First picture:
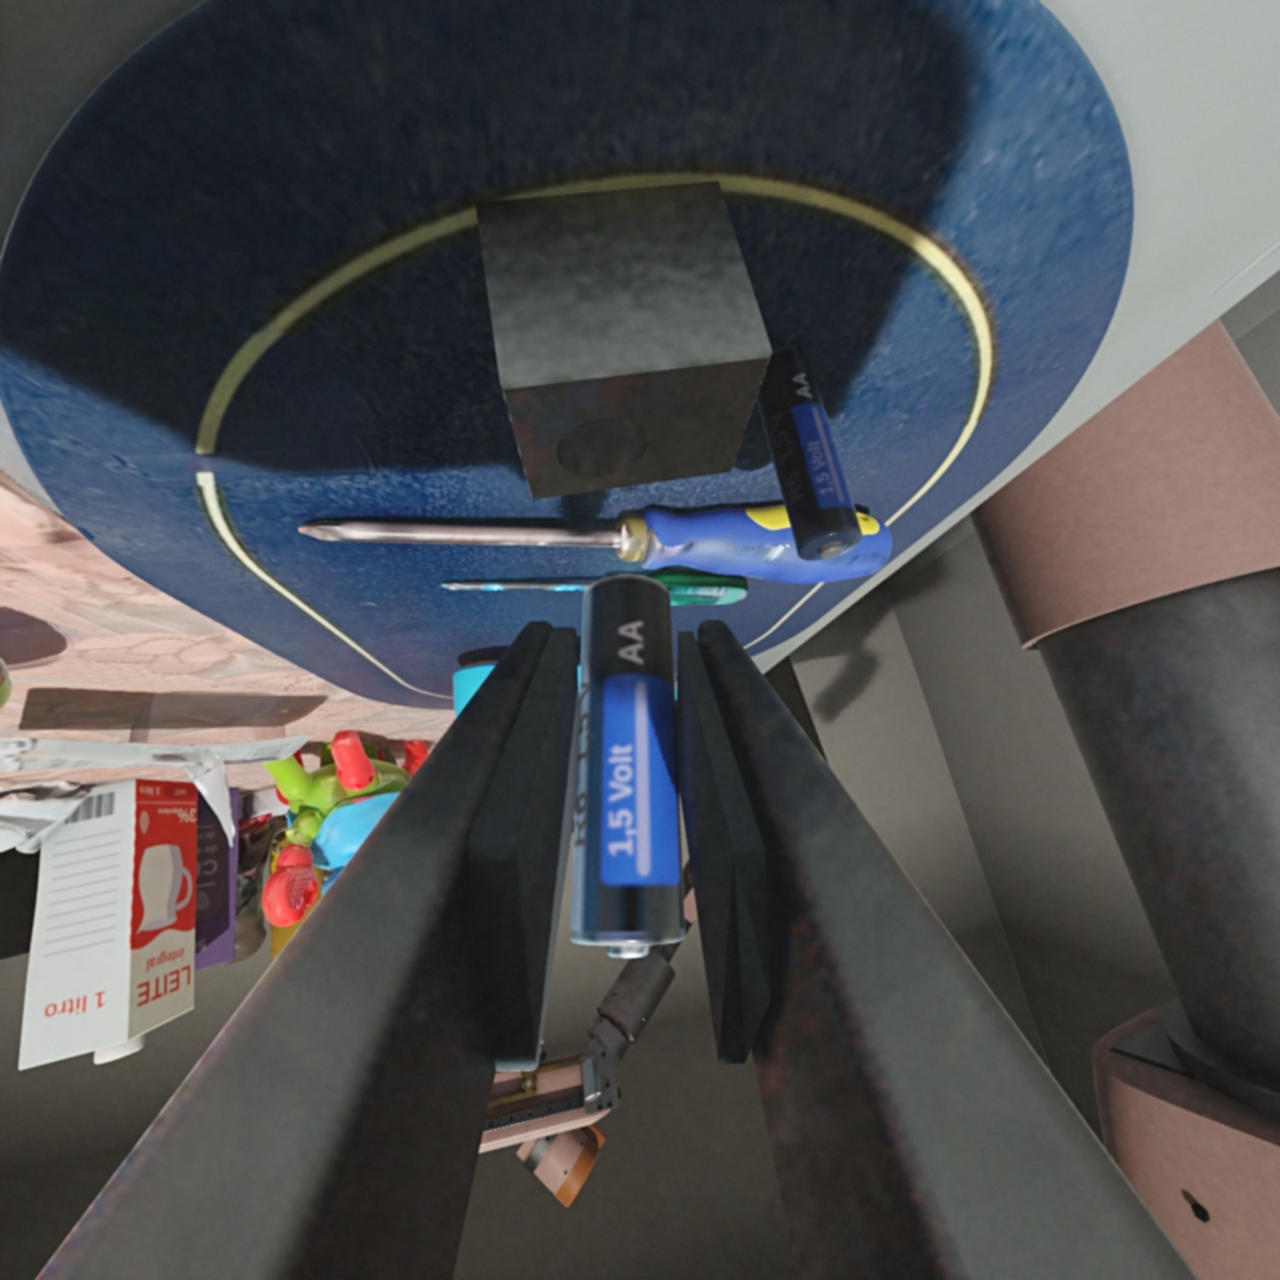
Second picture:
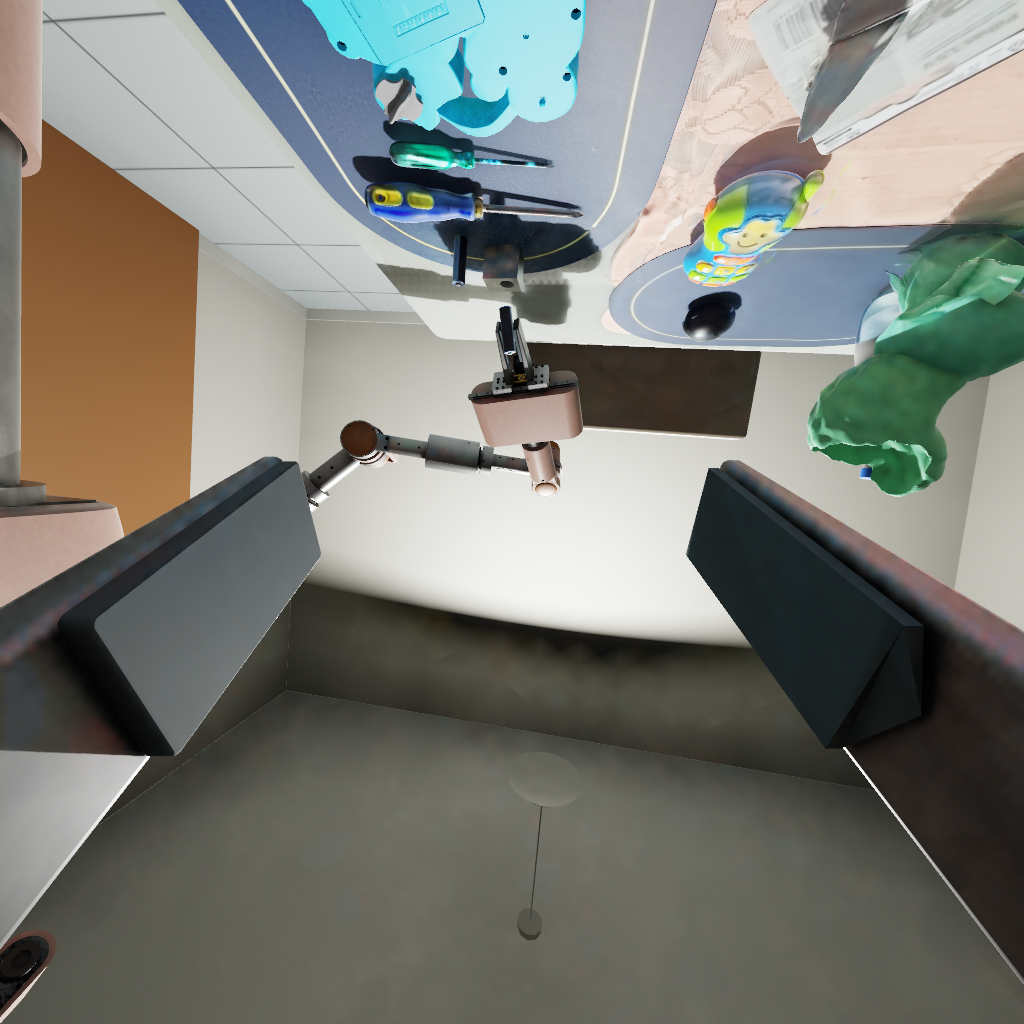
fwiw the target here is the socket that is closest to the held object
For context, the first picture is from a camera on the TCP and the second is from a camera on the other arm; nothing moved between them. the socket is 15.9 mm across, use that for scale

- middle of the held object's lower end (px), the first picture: [627, 595]
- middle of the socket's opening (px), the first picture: [602, 449]
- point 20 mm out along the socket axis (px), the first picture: [623, 554]
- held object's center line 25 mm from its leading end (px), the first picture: [627, 748]
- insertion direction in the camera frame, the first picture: [-0.18, -0.94, 0.28]
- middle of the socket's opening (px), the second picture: [507, 284]
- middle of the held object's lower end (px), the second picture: [505, 307]
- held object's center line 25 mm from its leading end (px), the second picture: [507, 331]
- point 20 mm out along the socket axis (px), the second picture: [505, 302]
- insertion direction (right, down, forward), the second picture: [0.09, -0.99, -0.07]
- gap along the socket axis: 26.5 mm
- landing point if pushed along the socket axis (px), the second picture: [507, 283]
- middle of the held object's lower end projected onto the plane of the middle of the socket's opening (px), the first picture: [600, 455]
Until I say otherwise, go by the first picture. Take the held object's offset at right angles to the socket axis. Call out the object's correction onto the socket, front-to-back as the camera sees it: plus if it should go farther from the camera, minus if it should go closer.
-1.5 mm
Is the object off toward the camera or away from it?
away
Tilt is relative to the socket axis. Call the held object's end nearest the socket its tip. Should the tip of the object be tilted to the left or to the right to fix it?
The tip should be tilted to the left.
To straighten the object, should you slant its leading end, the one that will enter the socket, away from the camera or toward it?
toward
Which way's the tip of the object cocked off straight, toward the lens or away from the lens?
Away
